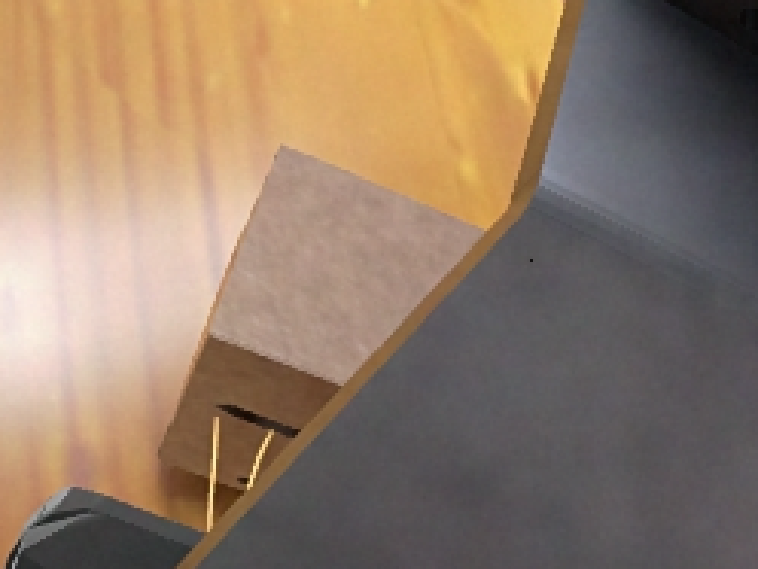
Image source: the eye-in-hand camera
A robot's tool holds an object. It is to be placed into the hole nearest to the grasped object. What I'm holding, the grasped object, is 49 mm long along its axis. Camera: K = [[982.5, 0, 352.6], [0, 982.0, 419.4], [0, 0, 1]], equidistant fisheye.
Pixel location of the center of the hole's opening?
(278, 427)
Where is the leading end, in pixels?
(277, 431)
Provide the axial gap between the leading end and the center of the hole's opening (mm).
1.1 mm
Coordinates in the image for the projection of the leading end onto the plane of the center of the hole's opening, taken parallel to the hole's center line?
(279, 426)
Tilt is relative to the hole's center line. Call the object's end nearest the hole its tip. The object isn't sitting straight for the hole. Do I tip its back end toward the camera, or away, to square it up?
Away
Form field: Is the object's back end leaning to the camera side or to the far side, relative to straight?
The back end leans 6° to the camera side.
